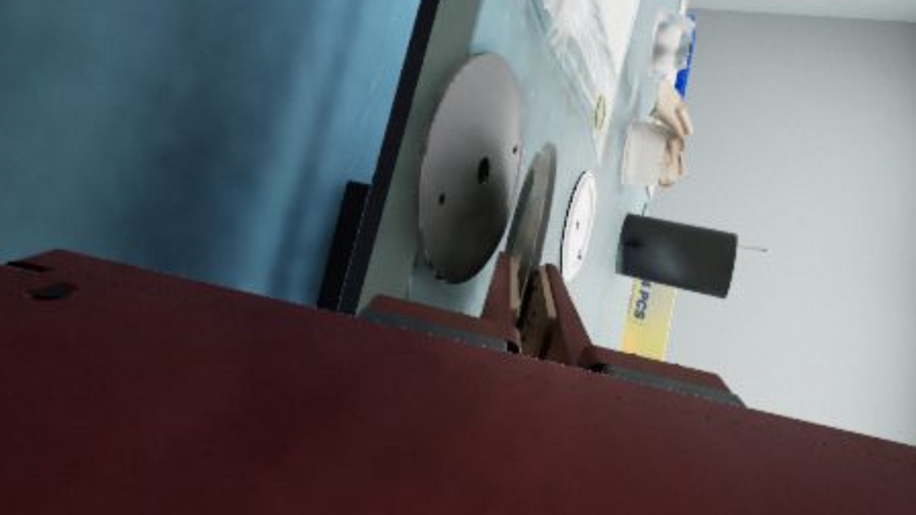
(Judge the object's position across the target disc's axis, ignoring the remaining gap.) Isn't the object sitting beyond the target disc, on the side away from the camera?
No

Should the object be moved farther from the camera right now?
Yes

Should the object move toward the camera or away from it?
away

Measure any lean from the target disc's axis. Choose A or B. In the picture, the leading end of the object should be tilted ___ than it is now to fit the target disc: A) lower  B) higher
A

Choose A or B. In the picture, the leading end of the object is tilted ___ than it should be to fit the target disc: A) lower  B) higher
B

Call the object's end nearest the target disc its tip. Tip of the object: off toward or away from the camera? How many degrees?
Toward, 23°

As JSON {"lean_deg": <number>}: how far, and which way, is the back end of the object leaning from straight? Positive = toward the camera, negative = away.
{"lean_deg": -23}

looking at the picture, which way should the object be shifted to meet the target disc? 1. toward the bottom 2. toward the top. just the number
2

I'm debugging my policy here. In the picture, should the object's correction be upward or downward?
Upward
